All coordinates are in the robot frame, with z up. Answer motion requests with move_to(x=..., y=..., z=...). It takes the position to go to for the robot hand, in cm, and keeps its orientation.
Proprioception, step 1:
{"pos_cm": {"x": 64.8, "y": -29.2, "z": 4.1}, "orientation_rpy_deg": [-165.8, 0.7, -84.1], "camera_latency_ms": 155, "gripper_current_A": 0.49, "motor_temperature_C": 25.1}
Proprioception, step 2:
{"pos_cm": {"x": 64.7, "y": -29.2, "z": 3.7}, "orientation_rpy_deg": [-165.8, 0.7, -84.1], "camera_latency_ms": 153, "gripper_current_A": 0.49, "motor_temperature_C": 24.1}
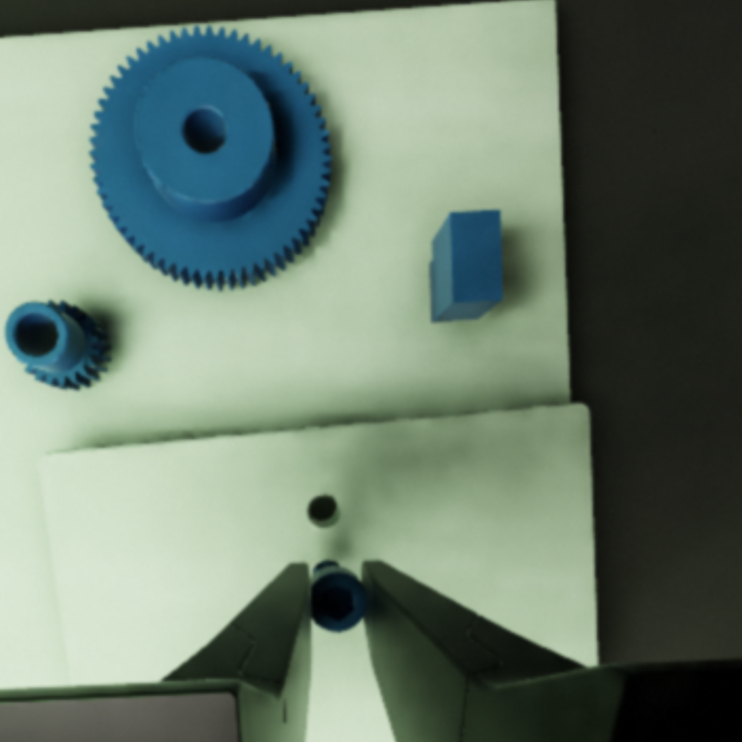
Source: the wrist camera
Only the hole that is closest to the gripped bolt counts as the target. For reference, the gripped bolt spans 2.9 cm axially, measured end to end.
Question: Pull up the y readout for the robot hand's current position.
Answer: -29.2 cm
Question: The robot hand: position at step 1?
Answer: {"x": 64.8, "y": -29.2, "z": 4.1}
